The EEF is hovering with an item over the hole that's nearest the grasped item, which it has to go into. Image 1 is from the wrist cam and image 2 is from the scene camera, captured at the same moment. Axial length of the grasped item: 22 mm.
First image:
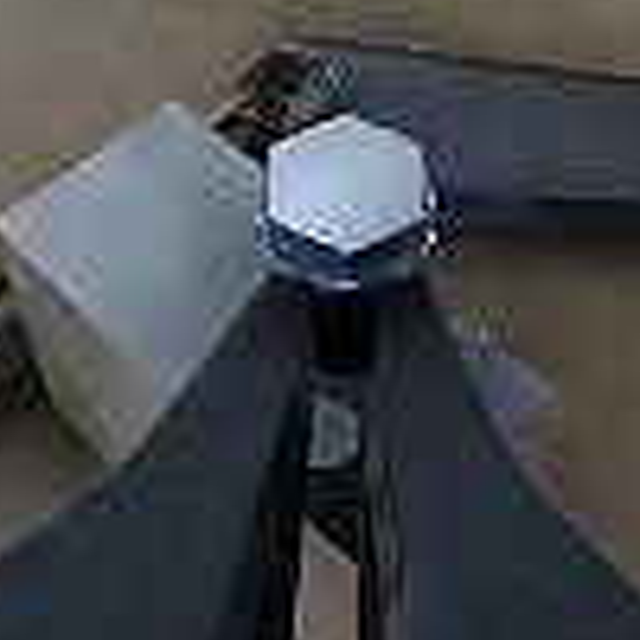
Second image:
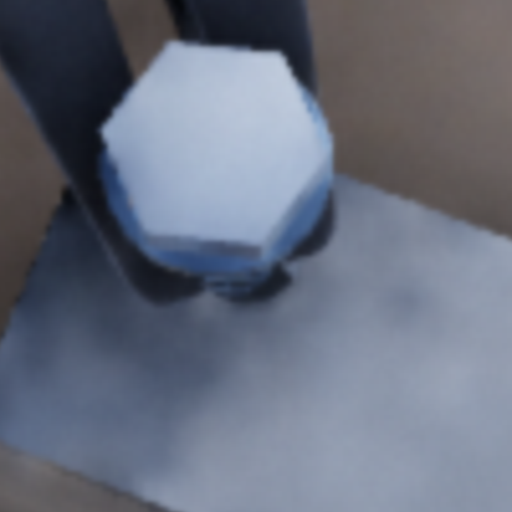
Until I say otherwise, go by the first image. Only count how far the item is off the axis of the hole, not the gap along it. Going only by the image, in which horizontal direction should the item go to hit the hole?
Leftward
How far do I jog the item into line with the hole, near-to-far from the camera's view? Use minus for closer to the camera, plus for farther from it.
-2 mm
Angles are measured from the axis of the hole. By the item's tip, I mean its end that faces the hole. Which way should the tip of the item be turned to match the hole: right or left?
Right
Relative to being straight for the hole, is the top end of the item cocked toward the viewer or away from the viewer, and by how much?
Toward the viewer, 2°
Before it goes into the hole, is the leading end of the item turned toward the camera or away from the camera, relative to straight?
away
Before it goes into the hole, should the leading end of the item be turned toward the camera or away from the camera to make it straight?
toward
